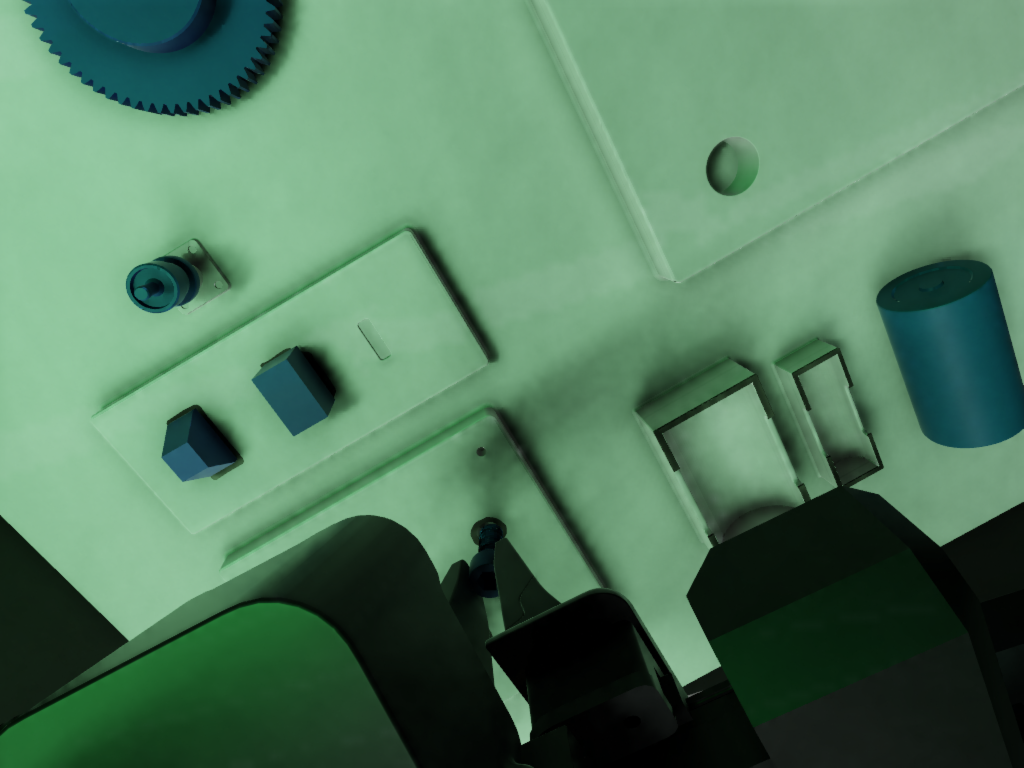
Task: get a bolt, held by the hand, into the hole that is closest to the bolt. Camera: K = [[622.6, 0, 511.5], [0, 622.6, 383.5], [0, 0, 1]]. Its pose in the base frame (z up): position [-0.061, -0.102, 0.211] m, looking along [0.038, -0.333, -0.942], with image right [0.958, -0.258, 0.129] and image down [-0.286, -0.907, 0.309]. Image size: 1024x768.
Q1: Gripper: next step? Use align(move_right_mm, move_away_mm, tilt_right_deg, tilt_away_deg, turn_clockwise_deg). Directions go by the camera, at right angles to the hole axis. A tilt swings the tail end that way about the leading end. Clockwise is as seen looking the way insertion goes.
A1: align(-0.8, 2.4, 6, 1, 0)
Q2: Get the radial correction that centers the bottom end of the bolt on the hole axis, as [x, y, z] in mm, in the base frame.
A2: [-1.1, -2.3, 0.0]
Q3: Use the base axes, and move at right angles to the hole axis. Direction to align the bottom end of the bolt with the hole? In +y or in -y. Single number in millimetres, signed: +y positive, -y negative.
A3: -2
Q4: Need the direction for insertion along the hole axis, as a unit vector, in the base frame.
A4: [0.00, 0.00, -1.00]
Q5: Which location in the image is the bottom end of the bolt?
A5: (491,533)
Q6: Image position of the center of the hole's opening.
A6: (488,532)
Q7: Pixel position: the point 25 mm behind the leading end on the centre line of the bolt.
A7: (490,575)
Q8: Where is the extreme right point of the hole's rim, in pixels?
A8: (500,530)
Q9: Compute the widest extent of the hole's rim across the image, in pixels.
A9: 25 px
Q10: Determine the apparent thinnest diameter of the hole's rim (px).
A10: 21 px
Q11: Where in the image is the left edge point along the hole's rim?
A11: (476,535)
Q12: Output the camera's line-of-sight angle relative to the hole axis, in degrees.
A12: 32°
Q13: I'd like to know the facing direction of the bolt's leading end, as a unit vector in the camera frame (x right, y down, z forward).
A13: [-0.02, -0.31, 0.95]
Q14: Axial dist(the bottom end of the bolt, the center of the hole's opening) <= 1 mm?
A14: No
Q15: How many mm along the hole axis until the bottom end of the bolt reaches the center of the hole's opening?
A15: 4 mm
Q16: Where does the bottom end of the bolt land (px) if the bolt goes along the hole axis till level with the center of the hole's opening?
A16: (490,526)
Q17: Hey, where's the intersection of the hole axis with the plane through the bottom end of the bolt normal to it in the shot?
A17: (489,539)
